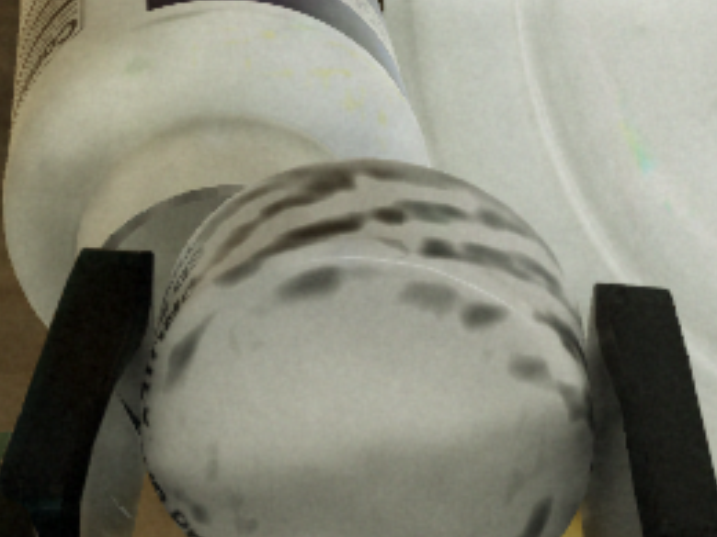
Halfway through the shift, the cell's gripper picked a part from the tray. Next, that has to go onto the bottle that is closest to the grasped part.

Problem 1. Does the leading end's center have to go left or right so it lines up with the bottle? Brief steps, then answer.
Leading end at [371, 329], bottle at [232, 325]
Gap along the axis ≈ 6.7 mm
Pushed straight on, it lands at [362, 290]
Its miss has a component of 133.6 px right
Scale that way ≈ 10.39 px/mm
Offset = 133.6 / 10.39 = 12.9 mm
Answer: left
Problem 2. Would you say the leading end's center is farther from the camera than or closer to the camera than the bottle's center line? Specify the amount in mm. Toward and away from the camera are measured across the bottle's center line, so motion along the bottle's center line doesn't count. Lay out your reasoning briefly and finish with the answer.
Leading end at [371, 329], bottle at [232, 325]
Gap along the axis ≈ 6.7 mm
Pushed straight on, it lands at [362, 290]
Its miss has a component of 12.6 px closer to the camera
Scale that way ≈ 8.8 px/mm
Offset = 12.6 / 8.8 = 1.4 mm
Answer: 1.4 mm closer
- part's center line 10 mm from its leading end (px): [366, 395]
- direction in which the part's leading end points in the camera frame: [0.09, -0.38, 0.92]
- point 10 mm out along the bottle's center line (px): [239, 387]
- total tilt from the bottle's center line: 10 degrees
